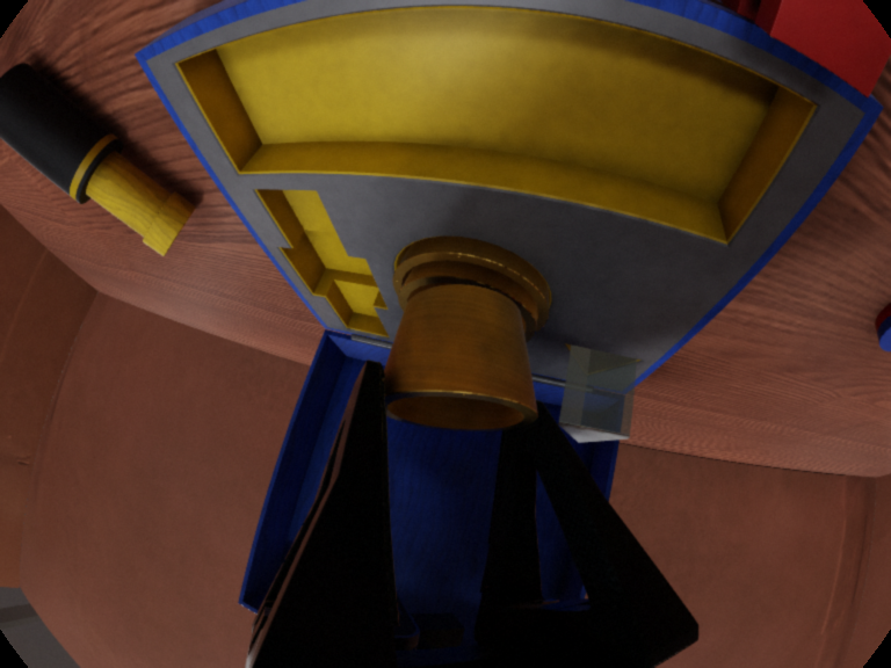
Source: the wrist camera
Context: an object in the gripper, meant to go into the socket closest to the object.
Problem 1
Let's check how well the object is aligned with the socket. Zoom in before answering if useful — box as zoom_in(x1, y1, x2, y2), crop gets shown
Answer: zoom_in(310, 60, 720, 470)
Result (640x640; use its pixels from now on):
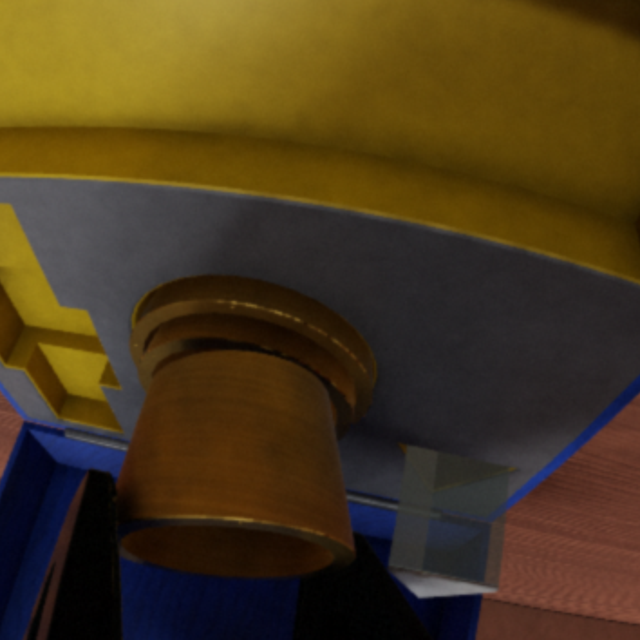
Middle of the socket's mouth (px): [243, 403]
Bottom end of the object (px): [238, 399]
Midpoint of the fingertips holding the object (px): [223, 522]
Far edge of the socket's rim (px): [232, 438]
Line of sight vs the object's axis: 61 deg
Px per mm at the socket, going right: 4.4
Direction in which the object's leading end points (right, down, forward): [0.09, -0.90, 0.43]
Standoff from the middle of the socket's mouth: 9 mm
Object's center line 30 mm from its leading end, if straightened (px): [195, 550]
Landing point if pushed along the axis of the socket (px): [250, 358]
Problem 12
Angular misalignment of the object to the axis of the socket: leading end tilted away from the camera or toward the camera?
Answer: Away
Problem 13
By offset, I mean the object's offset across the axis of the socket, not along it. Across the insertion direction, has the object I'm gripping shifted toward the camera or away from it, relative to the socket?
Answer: It has shifted toward the camera.
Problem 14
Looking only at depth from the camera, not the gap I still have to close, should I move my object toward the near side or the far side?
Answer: Toward the far side.
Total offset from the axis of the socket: 20 mm
